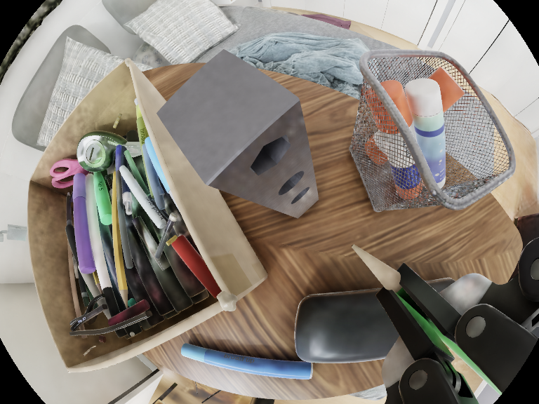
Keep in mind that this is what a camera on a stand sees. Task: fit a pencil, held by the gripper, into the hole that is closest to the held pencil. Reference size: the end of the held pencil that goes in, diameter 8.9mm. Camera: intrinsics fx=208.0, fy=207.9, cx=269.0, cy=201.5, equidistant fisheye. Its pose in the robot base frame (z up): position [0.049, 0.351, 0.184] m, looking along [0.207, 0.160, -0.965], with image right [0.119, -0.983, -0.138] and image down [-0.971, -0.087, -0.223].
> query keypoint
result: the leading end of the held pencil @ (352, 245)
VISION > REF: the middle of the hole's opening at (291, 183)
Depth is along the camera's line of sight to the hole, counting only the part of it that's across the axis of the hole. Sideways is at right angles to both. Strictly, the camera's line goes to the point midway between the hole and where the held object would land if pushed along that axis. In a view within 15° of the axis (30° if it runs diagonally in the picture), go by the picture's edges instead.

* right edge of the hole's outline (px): (304, 171)
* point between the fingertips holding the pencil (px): (402, 288)
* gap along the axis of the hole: 33.4 mm
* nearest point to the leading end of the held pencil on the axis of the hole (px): (350, 248)
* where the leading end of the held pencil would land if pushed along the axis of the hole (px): (294, 181)
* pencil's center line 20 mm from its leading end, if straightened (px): (383, 282)
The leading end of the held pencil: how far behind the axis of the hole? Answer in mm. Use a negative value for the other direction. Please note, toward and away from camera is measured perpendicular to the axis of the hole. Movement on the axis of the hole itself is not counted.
0.9
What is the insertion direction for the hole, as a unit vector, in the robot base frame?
[0.68, 0.73, 0.00]
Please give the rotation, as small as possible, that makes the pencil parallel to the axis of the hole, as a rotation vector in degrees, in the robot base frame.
[3, -3, -7]
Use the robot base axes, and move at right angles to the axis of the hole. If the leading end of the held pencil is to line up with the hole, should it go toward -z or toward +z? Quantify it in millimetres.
0.6 mm +z
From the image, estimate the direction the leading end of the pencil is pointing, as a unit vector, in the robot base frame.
[0.59, 0.81, -0.08]
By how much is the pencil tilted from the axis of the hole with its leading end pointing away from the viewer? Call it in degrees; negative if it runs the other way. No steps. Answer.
3
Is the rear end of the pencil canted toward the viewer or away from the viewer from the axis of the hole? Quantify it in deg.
3° toward
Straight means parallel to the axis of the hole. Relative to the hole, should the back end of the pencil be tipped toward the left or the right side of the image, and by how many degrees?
Toward the left side, 8 degrees
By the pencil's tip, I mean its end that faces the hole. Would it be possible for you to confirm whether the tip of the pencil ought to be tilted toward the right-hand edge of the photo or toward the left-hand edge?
It ought to be tilted toward the right-hand edge.
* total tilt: 8°
